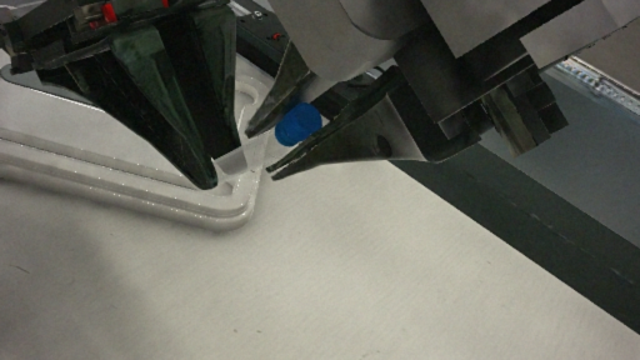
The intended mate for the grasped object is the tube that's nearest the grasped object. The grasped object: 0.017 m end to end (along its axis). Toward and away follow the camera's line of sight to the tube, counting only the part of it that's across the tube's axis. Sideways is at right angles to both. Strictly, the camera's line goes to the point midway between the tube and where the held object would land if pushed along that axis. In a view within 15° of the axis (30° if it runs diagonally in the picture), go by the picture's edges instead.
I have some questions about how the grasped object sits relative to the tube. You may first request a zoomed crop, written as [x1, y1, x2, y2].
[200, 60, 330, 190]
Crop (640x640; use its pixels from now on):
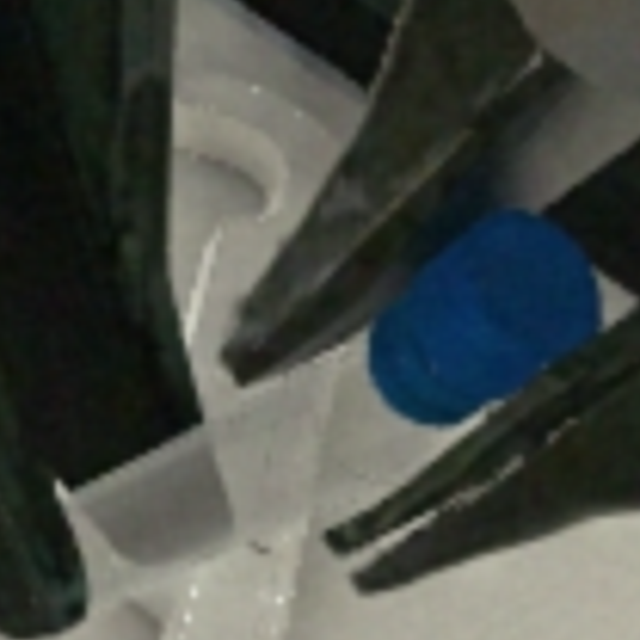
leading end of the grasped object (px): x=415, y=371
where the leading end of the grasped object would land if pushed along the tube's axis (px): x=316, y=420
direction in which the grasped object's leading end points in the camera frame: [-0.59, 0.35, 0.73]
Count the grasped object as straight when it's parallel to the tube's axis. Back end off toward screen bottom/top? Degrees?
Toward screen top, 7°
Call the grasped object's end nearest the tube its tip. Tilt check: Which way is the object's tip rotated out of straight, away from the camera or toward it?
The tip is rotated 6° toward the camera.
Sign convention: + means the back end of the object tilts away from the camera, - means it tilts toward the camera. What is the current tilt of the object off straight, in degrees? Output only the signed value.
+6
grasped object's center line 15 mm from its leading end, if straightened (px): x=520, y=320
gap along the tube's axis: 0.015 m
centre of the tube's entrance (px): x=375, y=413
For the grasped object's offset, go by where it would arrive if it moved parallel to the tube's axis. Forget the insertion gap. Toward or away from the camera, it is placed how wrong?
Too much toward the camera
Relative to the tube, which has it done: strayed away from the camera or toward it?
toward
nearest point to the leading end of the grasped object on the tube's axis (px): x=475, y=365
